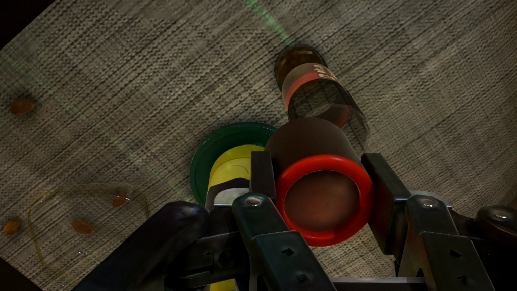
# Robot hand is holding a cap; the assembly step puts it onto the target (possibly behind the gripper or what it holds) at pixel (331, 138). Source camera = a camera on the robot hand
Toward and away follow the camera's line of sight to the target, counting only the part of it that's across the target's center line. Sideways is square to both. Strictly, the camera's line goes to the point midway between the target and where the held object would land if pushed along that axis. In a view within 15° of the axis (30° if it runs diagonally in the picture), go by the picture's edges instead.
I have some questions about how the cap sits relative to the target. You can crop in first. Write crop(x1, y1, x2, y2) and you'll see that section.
crop(190, 30, 390, 230)
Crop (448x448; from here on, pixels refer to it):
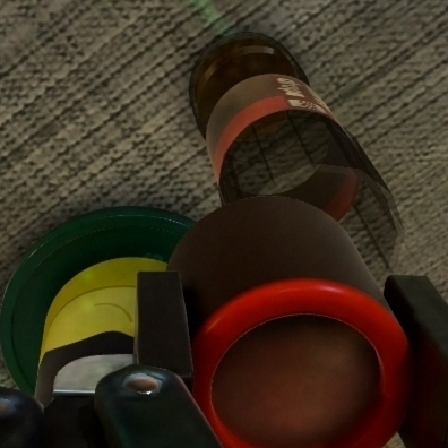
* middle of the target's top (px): [318, 244]
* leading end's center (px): [262, 289]
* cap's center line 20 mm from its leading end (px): [277, 341]
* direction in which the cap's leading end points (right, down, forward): [-0.02, -0.42, 0.91]
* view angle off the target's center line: 27°
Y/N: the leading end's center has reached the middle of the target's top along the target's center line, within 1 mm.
no
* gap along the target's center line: 5.2 mm
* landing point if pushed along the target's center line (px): [259, 277]
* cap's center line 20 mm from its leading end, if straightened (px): [277, 343]
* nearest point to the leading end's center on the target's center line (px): [323, 255]
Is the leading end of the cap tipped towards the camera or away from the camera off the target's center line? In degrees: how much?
1° away
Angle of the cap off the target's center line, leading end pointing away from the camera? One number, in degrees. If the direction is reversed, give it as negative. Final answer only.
1
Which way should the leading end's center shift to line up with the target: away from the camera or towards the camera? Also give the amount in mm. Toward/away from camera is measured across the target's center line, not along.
2.7 mm towards
